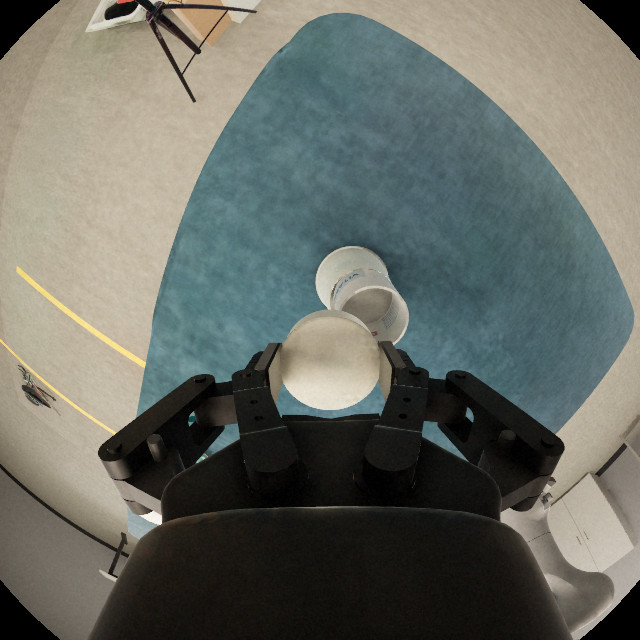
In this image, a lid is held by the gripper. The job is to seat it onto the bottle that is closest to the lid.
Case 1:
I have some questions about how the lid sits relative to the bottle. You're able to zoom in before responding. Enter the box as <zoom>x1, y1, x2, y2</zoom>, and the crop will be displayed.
<zoom>180, 200, 450, 470</zoom>
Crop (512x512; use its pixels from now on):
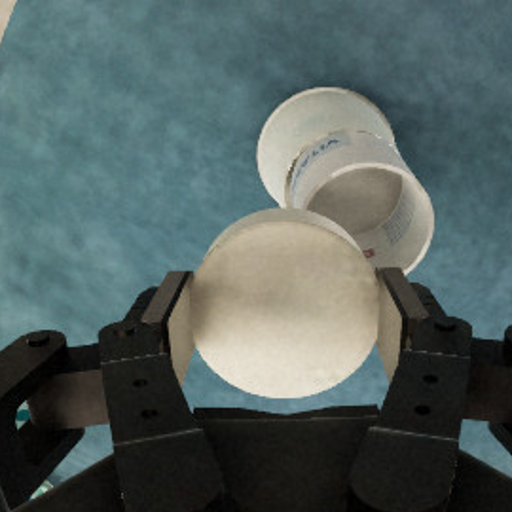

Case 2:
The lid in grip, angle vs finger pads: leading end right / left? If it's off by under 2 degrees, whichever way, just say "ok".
ok

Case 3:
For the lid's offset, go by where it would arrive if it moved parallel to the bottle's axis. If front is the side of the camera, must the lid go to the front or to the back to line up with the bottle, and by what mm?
To the front, 2.6 mm.

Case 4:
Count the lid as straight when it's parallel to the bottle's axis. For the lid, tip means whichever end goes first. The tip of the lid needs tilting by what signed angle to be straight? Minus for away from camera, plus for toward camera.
+9°
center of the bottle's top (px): (366, 229)
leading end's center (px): (284, 291)
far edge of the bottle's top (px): (376, 289)
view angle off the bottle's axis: 26 degrees
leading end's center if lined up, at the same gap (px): (379, 263)
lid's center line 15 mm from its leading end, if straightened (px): (285, 318)
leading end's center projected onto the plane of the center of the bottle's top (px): (282, 254)
